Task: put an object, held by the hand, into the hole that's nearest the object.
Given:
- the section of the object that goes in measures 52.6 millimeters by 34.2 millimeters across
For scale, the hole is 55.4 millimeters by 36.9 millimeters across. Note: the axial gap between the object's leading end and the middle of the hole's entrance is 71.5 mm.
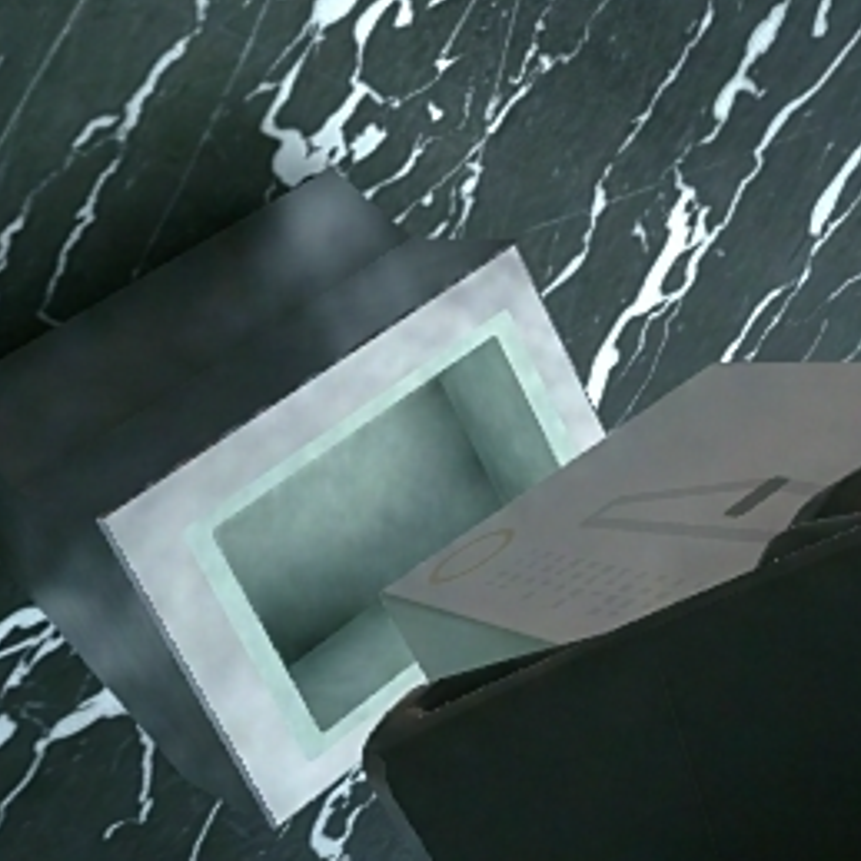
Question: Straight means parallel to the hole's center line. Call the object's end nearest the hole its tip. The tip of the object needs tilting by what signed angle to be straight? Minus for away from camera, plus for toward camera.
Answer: +10°

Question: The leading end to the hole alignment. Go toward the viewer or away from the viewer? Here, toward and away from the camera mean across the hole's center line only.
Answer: Away

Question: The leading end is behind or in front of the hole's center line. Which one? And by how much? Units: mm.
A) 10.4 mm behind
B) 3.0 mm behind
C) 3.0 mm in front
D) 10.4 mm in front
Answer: D

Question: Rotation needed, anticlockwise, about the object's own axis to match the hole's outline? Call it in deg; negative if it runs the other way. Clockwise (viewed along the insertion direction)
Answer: 0
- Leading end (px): [617, 588]
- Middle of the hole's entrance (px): [411, 528]
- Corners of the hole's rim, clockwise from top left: [209, 531], [495, 333], [590, 526], [321, 735]
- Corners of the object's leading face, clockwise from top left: [374, 593], [714, 360], [835, 584], [513, 832]
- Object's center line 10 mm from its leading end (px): [652, 597]
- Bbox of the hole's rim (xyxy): [209, 333, 590, 735]
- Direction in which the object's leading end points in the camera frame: [-0.44, 0.07, 0.90]
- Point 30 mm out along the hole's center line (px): [512, 556]
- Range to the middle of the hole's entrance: 32.8 cm
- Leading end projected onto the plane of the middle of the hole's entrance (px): [352, 516]
